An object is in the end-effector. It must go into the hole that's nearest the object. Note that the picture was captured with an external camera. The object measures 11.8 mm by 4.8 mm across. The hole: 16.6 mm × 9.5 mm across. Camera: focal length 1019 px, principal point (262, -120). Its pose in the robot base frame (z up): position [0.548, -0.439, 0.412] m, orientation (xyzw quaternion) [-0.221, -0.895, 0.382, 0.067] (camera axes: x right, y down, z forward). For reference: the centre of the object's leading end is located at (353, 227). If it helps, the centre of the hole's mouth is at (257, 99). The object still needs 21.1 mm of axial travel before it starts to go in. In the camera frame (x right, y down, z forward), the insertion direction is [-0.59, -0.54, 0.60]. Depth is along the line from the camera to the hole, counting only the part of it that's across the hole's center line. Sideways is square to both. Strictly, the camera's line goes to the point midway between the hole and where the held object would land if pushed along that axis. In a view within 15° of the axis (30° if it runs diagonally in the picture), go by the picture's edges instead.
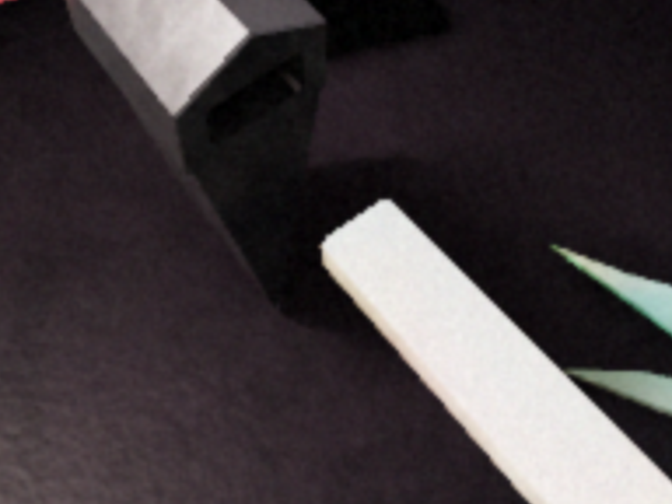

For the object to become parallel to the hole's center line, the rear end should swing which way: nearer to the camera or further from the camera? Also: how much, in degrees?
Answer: 9° further
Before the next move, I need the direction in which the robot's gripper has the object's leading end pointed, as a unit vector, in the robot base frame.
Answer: [0.15, -0.98, -0.16]
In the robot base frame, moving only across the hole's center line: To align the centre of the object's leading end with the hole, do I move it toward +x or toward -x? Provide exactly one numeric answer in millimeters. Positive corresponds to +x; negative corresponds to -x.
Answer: 0
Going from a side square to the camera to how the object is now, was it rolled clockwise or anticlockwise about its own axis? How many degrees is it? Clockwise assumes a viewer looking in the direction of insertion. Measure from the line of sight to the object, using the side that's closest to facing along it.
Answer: 22° clockwise
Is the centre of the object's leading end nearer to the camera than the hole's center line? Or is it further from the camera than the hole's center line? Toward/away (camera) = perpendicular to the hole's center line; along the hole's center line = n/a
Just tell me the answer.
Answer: Further
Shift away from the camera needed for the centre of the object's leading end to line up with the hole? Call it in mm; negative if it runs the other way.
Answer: -5
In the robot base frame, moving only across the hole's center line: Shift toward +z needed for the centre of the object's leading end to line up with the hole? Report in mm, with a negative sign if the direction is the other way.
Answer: +5
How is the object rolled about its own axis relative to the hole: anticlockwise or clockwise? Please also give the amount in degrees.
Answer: 2° clockwise
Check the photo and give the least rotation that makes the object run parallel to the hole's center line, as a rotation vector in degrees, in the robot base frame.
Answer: [-9, -2, 1]
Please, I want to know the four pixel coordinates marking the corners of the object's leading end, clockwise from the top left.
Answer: (316, 241), (387, 192), (388, 214), (318, 263)
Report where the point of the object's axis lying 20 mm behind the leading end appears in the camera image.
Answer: (459, 341)
